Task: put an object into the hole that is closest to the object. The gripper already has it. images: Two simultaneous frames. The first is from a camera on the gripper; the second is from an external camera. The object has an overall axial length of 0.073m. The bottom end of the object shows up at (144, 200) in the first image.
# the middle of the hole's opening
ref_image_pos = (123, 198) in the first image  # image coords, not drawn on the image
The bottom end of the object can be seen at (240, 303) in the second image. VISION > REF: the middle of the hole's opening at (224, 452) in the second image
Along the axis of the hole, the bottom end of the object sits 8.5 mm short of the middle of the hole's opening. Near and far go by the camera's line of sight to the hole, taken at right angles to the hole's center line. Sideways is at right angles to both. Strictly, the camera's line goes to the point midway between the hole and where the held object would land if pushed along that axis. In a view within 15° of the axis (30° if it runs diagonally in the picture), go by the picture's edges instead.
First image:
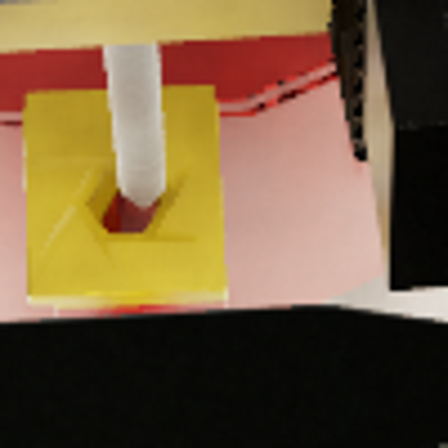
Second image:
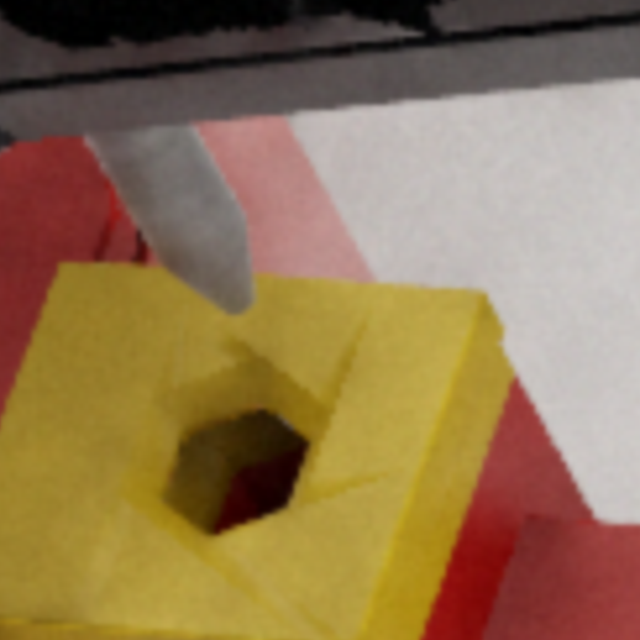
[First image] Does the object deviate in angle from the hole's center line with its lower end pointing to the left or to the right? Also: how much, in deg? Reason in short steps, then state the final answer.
Lower end at (144, 200)
30 mm back along its center line: (133, 73)
If it were straight, that would be at (136, 72)
The difference has a component of 3.2 px to the left
At about 13.15 px/mm, that's 3.2 / 13.15 = 0.2 mm
Its top leans asin(0.2 / 30) = 0° that way
So: 0 degrees
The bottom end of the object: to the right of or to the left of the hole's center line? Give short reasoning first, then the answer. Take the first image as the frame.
Lower end at (144, 200), hole at (123, 198)
Gap along the axis ≈ 8.5 mm
Pushed straight in, it lands at (145, 230)
Its miss has a component of 20.1 px to the right
Scale that way ≈ 11.03 px/mm
Offset = 20.1 / 11.03 = 1.8 mm
So: Right
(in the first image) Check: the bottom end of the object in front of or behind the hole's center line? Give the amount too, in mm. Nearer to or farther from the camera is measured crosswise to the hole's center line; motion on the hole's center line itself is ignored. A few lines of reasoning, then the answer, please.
The first image: lower end at (144, 200), hole at (123, 198)
The second image: lower end at (240, 303), hole at (224, 452)
Let g be the gap along the axis, d the offset away from the first image's camera, and s the offset to the right in the first image
s ≈ 1.8 mm
In the first image it looks -0.3 mm out along the axis: 0.32 g + 0.95 d - 0.01 s = -0.3
In the second image it looks 4.9 mm out along the axis: 0.64 g + 0.51 d + 0.57 s = 4.9
Solving: g = 8.6 mm, d = -3.2 mm
So: In front, 3.2 mm
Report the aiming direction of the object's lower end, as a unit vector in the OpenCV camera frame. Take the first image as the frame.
[0.05, 0.37, 0.93]
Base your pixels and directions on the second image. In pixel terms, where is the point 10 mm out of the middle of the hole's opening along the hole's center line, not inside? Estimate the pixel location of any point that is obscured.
(144, 316)
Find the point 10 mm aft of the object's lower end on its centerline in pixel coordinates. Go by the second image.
(158, 164)
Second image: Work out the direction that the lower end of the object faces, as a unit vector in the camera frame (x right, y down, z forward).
[0.40, 0.48, 0.78]
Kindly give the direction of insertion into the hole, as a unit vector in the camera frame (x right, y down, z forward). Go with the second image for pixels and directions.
[0.40, 0.48, 0.78]
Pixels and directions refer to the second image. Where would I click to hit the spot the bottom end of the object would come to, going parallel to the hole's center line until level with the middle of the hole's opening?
(307, 419)
